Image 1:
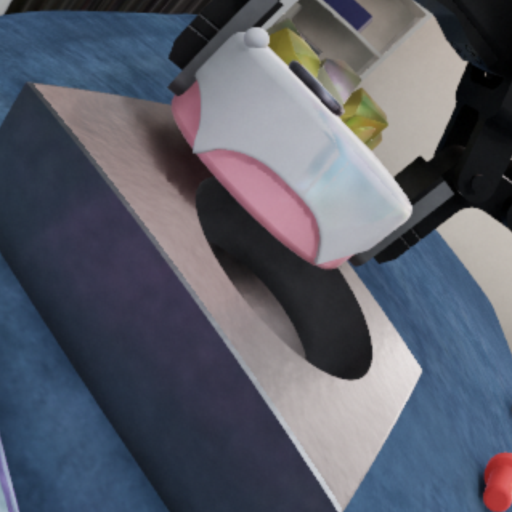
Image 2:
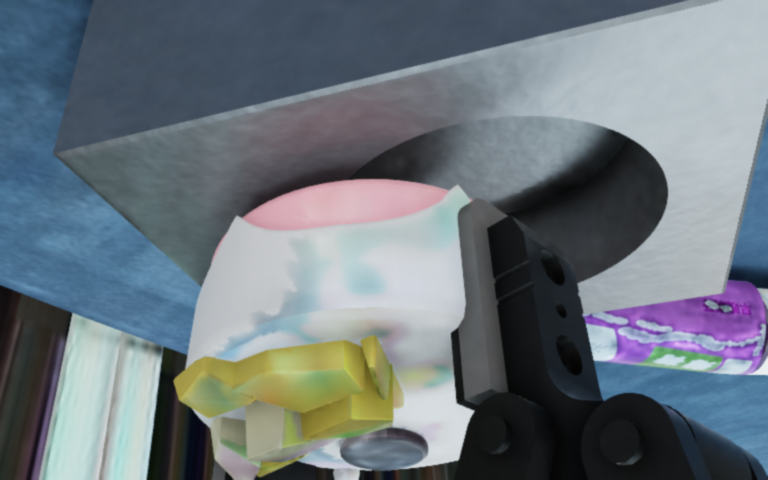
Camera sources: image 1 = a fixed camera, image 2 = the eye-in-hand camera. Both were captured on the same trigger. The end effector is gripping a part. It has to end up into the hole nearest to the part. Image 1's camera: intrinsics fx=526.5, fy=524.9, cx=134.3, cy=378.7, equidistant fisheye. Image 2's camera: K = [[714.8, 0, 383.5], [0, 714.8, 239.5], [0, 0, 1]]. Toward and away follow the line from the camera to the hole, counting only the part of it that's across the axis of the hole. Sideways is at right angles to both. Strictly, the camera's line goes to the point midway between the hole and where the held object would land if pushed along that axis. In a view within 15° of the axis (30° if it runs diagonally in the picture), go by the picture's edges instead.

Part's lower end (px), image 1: (257, 180)
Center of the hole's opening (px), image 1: (293, 270)
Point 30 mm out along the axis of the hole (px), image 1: (372, 204)
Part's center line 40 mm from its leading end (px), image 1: (358, 89)
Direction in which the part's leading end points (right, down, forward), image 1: [-0.62, 0.51, 0.60]
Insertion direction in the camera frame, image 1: [-0.56, 0.49, 0.67]
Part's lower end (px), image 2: (372, 279)
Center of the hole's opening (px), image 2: (493, 228)
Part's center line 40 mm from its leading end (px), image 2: (372, 462)
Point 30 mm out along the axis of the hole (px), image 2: (511, 359)
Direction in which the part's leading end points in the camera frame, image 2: [-0.01, -0.80, 0.60]
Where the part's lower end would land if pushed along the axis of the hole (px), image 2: (371, 247)
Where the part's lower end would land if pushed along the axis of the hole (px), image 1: (239, 197)

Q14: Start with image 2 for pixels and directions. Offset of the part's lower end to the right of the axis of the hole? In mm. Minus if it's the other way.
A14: -26.8

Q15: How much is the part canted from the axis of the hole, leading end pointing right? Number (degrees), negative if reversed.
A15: 1

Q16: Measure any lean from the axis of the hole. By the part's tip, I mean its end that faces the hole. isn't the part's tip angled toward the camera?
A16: no

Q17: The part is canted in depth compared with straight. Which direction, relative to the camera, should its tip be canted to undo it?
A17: Toward the camera

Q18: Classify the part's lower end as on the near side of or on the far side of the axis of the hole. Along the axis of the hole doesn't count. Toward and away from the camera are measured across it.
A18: Far side

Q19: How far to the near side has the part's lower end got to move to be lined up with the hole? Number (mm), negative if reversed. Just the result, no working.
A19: 3.8
